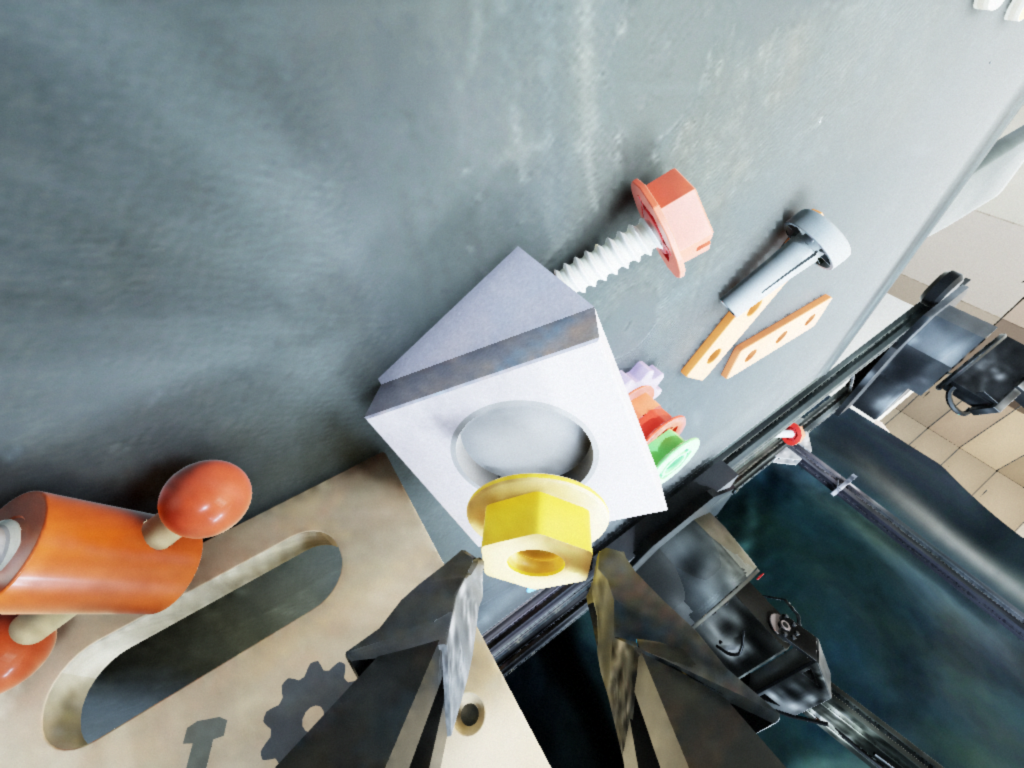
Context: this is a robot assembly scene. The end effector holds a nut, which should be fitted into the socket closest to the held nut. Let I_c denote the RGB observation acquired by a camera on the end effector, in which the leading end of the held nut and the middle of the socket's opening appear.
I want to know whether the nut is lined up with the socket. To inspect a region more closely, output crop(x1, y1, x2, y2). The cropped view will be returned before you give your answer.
crop(400, 310, 720, 630)
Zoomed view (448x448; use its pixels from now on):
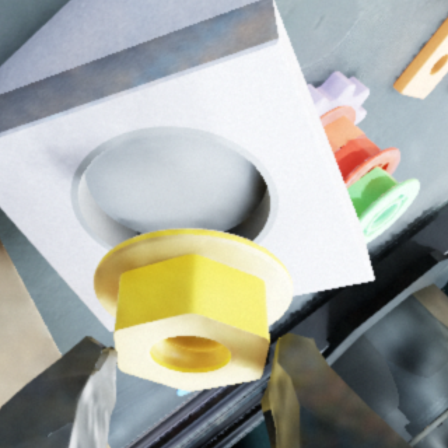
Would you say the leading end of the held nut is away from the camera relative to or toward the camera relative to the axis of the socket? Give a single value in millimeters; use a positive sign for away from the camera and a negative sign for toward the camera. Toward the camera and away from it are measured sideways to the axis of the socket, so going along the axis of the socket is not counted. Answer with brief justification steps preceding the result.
Leading end at (192, 284), socket at (173, 205)
Gap along the axis ≈ 22.1 mm
Pushed straight in, it lands at (195, 192)
Its miss has a component of 14.6 px toward the camera
Scale that way ≈ 3.33 px/mm
Offset = 14.6 / 3.33 = 4.4 mm
So: -4.4
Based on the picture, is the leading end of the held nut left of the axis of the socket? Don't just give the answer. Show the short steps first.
Leading end at (192, 284), socket at (173, 205)
Gap along the axis ≈ 22.1 mm
Pushed straight in, it lands at (195, 192)
Its miss has a component of 21.3 px right
Scale that way ≈ 4.83 px/mm
Offset = 21.3 / 4.83 = 4.4 mm
So: No
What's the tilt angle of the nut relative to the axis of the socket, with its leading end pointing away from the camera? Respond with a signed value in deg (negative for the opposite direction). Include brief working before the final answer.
If it were straight, the nut would be seen about 55° from end-on
It's seen about 59° from end-on
Its tail end leans 59 - 55 = 4° away from the camera, so its leading end points toward the camera
So: -4
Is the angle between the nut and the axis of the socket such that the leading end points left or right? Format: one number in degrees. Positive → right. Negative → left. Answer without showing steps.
-1
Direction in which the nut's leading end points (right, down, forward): [0.07, -0.67, 0.74]
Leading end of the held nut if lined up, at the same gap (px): (166, 297)
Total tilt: 4 degrees
